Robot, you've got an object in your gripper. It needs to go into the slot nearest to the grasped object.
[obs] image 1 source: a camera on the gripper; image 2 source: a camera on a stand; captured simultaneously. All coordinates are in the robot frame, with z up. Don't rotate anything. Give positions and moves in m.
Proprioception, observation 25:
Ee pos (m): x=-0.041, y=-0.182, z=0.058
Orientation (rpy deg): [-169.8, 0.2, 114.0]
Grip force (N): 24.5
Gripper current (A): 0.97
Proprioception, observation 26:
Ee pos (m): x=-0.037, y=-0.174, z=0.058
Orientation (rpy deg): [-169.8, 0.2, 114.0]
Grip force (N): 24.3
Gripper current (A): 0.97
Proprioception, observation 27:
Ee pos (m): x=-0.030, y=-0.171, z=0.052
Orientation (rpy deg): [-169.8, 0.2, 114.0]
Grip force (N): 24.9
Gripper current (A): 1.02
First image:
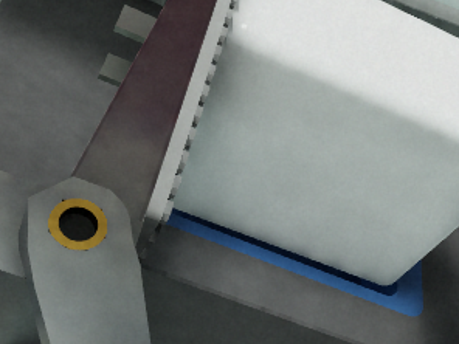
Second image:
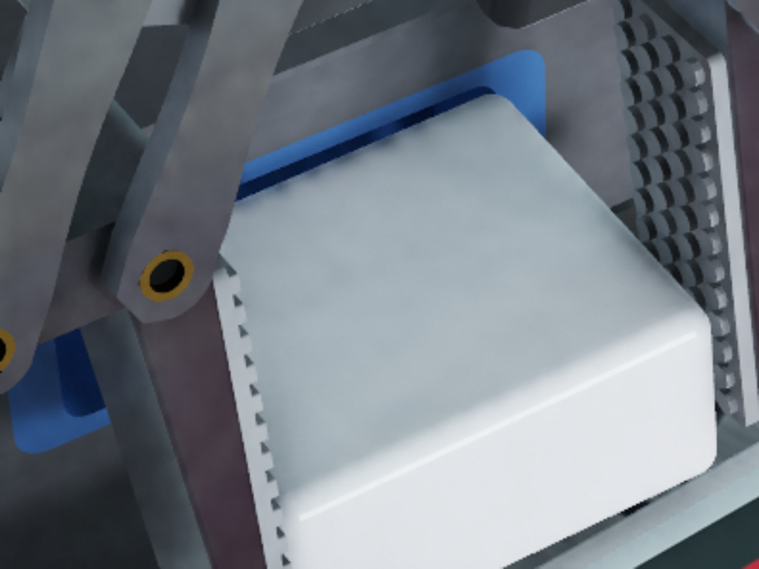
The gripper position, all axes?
x=-0.030, y=-0.171, z=0.052
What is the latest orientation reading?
[-169.8, 0.2, 114.0]
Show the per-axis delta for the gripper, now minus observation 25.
x=0.011, y=0.011, z=-0.006
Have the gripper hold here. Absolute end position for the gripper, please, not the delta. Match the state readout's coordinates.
x=-0.030, y=-0.171, z=0.052
